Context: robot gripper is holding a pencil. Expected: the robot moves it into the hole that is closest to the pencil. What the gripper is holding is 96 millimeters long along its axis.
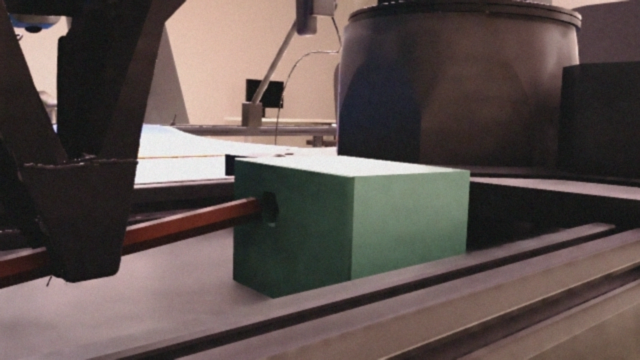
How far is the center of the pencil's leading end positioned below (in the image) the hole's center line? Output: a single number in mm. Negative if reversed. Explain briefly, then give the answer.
Leading end at [256, 208], hole at [269, 208]
Gap along the axis ≈ 1.4 mm
Pushed straight in, it lands at [261, 207]
Its miss has a component of 1.6 px up in the image
Scale that way ≈ 3.54 px/mm
Offset = 1.6 / 3.54 = 0.5 mm
So: -0.5
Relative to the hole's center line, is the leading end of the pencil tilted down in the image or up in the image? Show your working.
Leading end at [256, 208]
50 mm back along its center line: [78, 252]
If it were straight, that would be at [74, 222]
The difference has a component of 30.8 px down in the image
At about 4.25 px/mm, that's 30.8 / 4.25 = 7.2 mm
Its rear end leans asin(7.2 / 50) = 8° that way, so its leading end points up in the image
So: up
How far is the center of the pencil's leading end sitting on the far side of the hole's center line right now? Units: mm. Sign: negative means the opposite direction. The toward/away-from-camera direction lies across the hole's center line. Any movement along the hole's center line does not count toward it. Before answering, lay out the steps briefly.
Leading end at [256, 208], hole at [269, 208]
Gap along the axis ≈ 1.4 mm
Pushed straight in, it lands at [261, 207]
Its miss has a component of 8.0 px away from the camera
Scale that way ≈ 1.87 px/mm
Offset = 8.0 / 1.87 = 4.3 mm
So: 4.3
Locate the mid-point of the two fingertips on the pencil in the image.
[71, 261]
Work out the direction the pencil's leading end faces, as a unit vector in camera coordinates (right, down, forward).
[0.78, -0.18, 0.59]
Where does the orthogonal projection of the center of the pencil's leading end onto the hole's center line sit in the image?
[264, 209]
